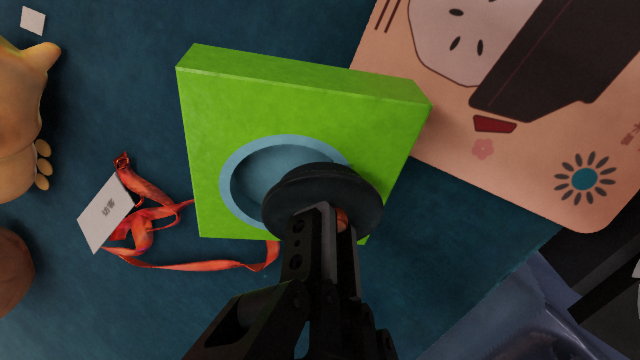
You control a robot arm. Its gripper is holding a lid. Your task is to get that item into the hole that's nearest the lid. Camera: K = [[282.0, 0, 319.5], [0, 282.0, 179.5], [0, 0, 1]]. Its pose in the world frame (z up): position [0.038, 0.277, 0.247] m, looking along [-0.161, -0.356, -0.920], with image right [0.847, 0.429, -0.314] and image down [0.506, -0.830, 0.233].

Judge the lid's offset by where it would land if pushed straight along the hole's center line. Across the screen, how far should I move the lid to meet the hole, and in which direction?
17.9 mm to the left
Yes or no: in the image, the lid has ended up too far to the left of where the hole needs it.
No
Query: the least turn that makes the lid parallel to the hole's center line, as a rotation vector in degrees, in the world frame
[-4, 1, 3]
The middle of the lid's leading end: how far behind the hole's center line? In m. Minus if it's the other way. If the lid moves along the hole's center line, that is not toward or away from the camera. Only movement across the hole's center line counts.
-0.0005
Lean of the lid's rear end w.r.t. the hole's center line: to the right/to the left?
Left
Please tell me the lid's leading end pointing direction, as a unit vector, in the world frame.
[-0.50, 0.34, -0.79]
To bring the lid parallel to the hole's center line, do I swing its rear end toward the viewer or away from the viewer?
Toward
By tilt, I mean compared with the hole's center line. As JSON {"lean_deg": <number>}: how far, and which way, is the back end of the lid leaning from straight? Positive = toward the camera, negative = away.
{"lean_deg": -4}
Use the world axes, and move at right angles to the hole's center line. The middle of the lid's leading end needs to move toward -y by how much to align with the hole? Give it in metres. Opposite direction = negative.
0.0085
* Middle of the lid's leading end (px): [321, 194]
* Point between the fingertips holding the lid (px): [323, 232]
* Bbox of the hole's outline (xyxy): [229, 144, 344, 227]
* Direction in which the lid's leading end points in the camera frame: [-0.03, -0.72, 0.69]
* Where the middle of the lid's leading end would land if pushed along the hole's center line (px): [320, 188]
